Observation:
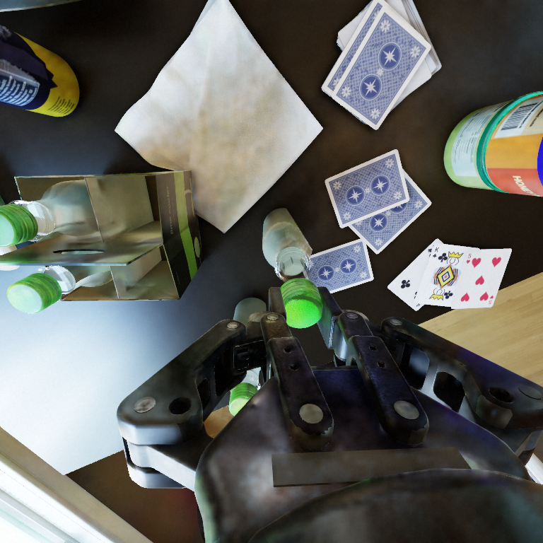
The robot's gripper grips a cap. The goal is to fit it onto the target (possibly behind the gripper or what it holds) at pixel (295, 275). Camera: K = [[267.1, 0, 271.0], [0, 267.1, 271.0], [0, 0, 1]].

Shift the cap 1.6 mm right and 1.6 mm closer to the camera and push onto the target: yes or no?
No. Swing the cap's rear end 9 degrees closer to the camera, pivoting on its leading end. Then make that move, and slide it straight on.
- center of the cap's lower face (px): [297, 294]
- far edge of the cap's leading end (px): [301, 310]
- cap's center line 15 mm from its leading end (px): [301, 309]
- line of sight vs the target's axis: 23 degrees
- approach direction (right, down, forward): [-0.02, -0.37, 0.93]
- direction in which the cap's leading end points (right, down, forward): [-0.06, -0.51, 0.86]
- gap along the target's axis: 26.0 mm
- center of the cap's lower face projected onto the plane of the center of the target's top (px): [293, 278]
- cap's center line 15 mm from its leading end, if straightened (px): [300, 306]
